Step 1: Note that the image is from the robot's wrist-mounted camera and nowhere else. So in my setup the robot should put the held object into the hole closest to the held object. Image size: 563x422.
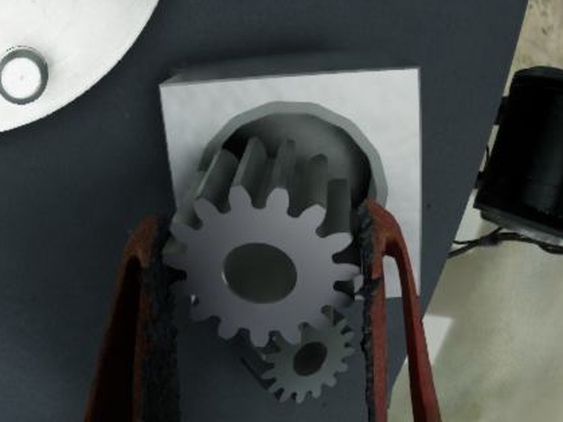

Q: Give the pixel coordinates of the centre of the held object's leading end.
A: [271, 215]
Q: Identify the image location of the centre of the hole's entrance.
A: [290, 196]
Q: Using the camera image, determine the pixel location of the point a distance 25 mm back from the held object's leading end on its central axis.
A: [259, 273]
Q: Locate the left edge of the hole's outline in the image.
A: [205, 181]
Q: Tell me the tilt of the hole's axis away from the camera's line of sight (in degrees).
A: 21°
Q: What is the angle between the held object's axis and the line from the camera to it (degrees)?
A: 30°
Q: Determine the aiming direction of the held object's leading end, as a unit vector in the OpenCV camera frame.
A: [0.10, -0.36, 0.93]
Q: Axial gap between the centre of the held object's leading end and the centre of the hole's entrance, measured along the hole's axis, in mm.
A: 4 mm
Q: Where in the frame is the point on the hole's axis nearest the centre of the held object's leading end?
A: [289, 202]
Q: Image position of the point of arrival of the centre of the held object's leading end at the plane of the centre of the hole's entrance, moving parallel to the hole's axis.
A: [272, 209]
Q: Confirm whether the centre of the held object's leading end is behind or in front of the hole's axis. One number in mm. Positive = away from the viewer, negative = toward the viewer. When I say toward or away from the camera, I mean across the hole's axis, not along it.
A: 4
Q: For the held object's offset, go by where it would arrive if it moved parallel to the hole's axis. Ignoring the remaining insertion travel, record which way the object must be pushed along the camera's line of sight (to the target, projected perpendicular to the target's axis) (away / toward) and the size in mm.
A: Toward, 4 mm
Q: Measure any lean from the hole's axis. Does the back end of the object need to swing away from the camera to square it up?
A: No
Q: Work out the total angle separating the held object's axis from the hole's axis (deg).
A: 7°
